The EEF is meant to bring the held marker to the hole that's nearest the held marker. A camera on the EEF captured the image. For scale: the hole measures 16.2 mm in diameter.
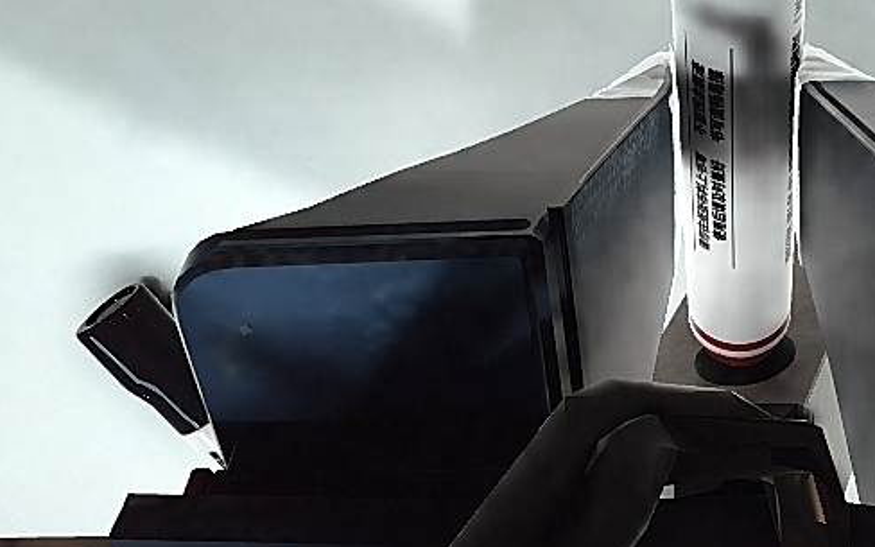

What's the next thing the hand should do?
Tilt the held marker's rear end 5° left and 28° farther from the camera, pivoting on its leading end. Then guide it straight in.

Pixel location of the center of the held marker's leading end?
(739, 335)

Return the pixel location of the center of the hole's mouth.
(744, 356)

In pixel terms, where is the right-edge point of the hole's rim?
(795, 347)

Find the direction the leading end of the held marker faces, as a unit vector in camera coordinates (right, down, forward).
[0.03, 0.54, 0.84]

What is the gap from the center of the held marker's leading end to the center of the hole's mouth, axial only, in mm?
4.1

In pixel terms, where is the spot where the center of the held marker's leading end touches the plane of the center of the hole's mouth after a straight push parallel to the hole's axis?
(743, 357)

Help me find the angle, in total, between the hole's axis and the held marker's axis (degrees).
29
